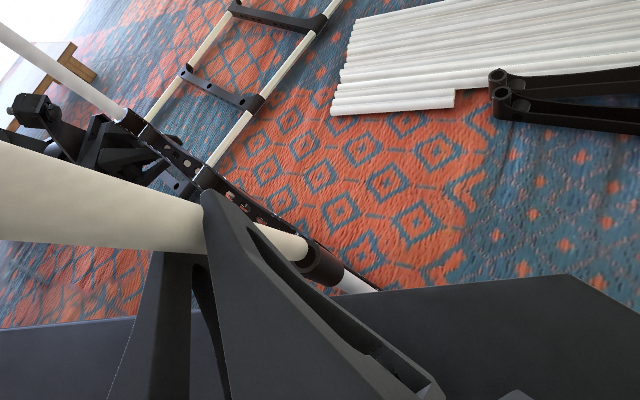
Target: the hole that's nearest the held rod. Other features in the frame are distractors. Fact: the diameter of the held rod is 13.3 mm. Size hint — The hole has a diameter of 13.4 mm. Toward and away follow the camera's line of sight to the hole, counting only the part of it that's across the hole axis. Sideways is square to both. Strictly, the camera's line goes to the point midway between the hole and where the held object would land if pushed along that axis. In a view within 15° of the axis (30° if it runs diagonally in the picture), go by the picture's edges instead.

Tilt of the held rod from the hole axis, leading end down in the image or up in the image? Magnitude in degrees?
Up, 6°
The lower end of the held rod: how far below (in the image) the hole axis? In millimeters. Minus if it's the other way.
-1.3
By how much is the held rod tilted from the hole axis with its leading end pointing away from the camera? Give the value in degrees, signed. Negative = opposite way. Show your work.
If it were straight, the held rod would be seen about 35° from end-on
It's seen about 17° from end-on
Its tail end leans 35 - 17 = 18° toward the camera, so its leading end points away from the camera
=> 18
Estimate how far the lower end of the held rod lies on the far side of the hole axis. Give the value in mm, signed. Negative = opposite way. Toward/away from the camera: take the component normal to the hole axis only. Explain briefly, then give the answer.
Leading end at [296, 248], hole at [304, 256]
Gap along the axis ≈ 4.8 mm
Pushed straight in, it lands at [300, 251]
Its miss has a component of 6.4 px away from the camera
Scale that way ≈ 1.5 px/mm
Offset = 6.4 / 1.5 = 4.3 mm
=> 4.3
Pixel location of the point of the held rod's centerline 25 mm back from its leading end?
[281, 245]
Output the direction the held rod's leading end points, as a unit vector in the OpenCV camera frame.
[0.22, 0.19, 0.96]
